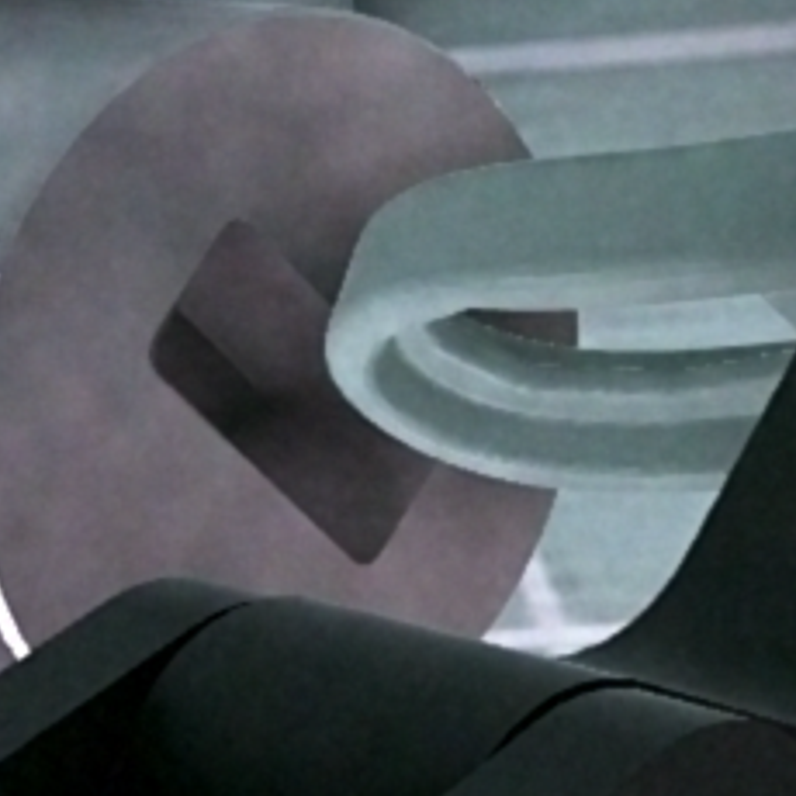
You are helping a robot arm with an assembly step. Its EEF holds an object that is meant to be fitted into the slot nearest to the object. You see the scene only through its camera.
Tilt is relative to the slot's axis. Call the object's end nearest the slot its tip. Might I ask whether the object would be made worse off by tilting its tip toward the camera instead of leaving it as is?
Yes

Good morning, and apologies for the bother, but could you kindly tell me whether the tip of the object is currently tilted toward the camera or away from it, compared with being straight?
Toward

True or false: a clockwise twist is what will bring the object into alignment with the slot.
True

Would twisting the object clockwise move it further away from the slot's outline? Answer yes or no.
No

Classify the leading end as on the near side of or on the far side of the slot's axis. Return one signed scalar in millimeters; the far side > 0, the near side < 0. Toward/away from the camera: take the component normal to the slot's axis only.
1

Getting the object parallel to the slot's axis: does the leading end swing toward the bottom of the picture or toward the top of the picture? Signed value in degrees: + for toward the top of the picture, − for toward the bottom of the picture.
13

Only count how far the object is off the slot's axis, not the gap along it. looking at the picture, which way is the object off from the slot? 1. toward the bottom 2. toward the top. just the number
2

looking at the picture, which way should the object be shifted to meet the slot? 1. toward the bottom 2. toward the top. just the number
1

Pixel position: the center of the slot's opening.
(303, 396)

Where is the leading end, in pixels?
(369, 350)

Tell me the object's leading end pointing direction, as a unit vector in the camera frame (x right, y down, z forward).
[-0.83, 0.09, 0.55]

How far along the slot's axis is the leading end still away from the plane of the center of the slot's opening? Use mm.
3 mm

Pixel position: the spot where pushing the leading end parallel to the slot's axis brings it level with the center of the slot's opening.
(331, 342)

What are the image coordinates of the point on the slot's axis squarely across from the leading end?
(341, 404)
